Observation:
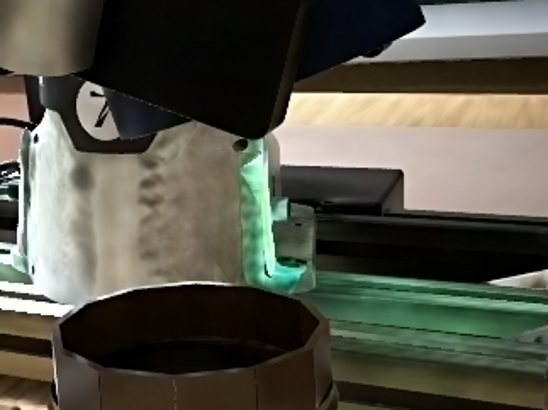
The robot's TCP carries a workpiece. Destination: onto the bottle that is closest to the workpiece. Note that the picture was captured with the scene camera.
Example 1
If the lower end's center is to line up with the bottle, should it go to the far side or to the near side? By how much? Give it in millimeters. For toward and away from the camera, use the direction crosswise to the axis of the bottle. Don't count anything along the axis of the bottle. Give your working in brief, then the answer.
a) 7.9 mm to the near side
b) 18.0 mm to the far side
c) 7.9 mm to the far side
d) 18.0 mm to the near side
Lower end at (268, 81), bottle at (186, 321)
Gap along the axis ≈ 37.3 mm
Pushed straight on, it lands at (276, 304)
Its miss has a component of 16.2 px to the far side
Scale that way ≈ 2.06 px/mm
Offset = 16.2 / 2.06 = 7.9 mm
=> a
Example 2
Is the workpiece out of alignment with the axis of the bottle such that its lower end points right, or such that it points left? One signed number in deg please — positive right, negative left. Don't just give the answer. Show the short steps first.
Lower end at (268, 81)
10 mm back along its center line: (245, 23)
If it were straight, that would be at (266, 19)
The difference has a component of 20.5 px left
At about 6.38 px/mm, that's 20.5 / 6.38 = 3.2 mm
Its top leans asin(3.2 / 10) = 19° that way, so its lower end points right
=> +19
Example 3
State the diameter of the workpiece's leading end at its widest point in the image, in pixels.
325 px
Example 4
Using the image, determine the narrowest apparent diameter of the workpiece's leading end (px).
19 px
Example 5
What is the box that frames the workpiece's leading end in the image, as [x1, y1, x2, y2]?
[122, 21, 425, 140]
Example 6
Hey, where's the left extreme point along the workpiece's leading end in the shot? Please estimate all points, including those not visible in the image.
(121, 138)
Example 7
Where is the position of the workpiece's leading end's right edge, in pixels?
(423, 21)
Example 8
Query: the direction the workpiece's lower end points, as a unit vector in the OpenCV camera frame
[0.37, 0.93, 0.04]
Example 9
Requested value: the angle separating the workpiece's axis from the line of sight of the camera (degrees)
87°
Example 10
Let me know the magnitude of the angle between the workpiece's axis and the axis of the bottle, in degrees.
19°
